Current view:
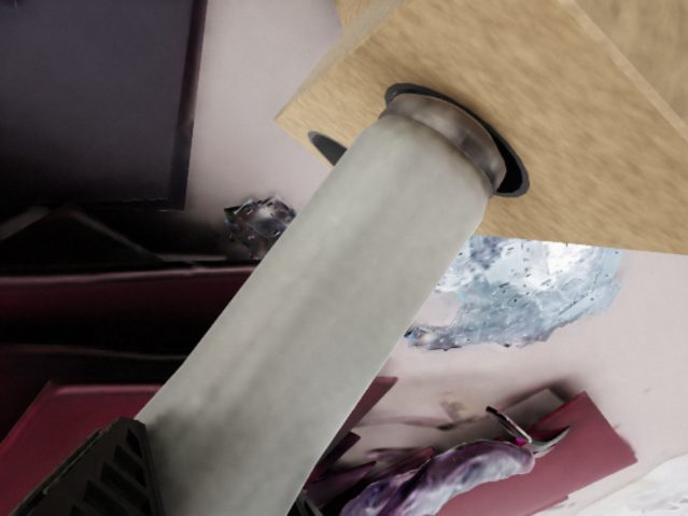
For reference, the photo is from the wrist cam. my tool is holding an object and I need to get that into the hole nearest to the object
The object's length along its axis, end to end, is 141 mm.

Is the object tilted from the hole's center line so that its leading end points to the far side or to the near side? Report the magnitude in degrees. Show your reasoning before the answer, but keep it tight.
If it were straight, the object would be seen about 68° from end-on
It's seen about 68° from end-on
Its rear end leans 68 - 68 = 0°
Answer: 0°
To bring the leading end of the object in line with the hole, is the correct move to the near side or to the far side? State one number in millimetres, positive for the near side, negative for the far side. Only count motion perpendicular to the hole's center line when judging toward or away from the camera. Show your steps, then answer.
Leading end at (455, 128), hole at (454, 143)
Gap along the axis ≈ 1.0 mm
Pushed straight in, it lands at (459, 124)
Its miss has a component of 18.8 px to the near side
Scale that way ≈ 2.13 px/mm
Offset = 18.8 / 2.13 = 8.8 mm
Answer: -8.8
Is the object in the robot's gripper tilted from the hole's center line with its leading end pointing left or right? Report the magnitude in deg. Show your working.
Leading end at (455, 128)
50 mm back along its center line: (281, 368)
If it were straight, that would be at (277, 365)
The difference has a component of 4.9 px right
At about 6.14 px/mm, that's 4.9 / 6.14 = 0.8 mm
Its rear end leans asin(0.8 / 50) = 1° that way, so its leading end points left
Answer: left, 1°
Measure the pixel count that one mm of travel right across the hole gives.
5.4
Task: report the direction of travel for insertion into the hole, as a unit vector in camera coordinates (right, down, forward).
[0.60, -0.79, 0.10]
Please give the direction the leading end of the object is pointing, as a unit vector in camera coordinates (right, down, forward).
[0.59, -0.80, 0.10]
